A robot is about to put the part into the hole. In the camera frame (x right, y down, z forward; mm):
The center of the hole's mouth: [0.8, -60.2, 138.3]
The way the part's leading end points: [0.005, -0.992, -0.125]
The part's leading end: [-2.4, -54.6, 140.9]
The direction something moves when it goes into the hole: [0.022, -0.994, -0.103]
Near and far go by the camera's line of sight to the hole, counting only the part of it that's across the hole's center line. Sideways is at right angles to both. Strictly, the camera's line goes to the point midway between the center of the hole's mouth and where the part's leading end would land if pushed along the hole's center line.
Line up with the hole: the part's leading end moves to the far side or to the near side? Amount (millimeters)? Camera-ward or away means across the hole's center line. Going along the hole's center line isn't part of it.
Near side, 2 mm
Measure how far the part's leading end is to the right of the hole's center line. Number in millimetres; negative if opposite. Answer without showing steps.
-3
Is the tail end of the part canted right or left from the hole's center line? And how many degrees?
Right, 1°
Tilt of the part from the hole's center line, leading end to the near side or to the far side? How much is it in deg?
Near side, 1°
